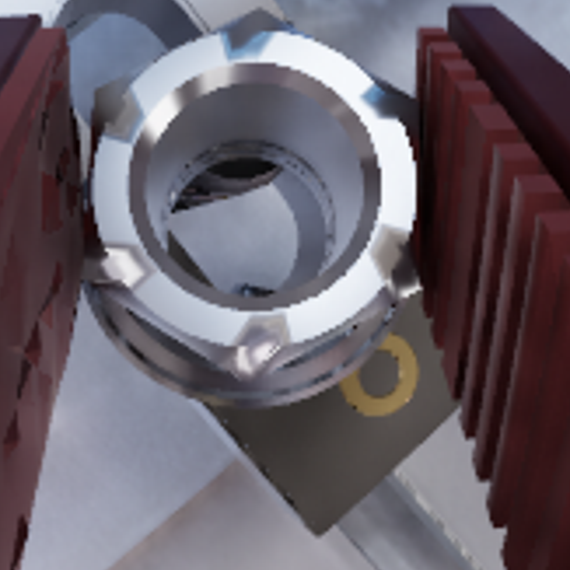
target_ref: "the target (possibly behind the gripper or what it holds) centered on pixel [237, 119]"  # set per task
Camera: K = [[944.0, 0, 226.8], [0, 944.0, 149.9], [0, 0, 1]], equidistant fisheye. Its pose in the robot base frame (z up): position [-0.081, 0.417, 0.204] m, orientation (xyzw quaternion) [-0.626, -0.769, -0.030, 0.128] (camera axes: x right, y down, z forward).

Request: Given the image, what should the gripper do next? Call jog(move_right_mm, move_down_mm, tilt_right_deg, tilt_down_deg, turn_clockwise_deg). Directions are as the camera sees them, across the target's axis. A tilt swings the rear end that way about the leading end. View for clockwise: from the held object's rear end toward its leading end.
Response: jog(0.6, -12.0, 13, 7, 0)
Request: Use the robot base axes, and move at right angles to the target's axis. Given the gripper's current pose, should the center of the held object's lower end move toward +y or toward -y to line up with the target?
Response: -y
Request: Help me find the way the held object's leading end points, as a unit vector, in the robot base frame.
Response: [0.07, 0.25, -0.97]
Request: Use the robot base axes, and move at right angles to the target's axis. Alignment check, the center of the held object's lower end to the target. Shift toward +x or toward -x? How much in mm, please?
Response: -x, 11.9 mm
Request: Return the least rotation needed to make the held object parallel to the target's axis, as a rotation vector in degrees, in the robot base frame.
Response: [-14, 4, 0]
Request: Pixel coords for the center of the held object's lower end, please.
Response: [246, 236]
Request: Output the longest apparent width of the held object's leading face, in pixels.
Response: 337 px
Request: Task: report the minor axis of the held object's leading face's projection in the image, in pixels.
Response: 331 px
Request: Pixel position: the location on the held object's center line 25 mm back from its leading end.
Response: [255, 183]
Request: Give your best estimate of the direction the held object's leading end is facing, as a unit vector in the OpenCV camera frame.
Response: [0.00, 0.23, 0.97]
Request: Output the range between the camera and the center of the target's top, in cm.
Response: 9.6 cm
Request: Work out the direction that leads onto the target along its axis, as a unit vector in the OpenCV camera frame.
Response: [-0.23, 0.11, 0.97]
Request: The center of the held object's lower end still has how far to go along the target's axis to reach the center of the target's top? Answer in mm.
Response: 5.8 mm
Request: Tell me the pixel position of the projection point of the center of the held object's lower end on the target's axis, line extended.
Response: [252, 110]
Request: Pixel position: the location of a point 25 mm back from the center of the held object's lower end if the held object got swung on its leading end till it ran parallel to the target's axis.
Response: [339, 226]
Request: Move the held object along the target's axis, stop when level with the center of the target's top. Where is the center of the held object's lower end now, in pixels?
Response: [232, 238]
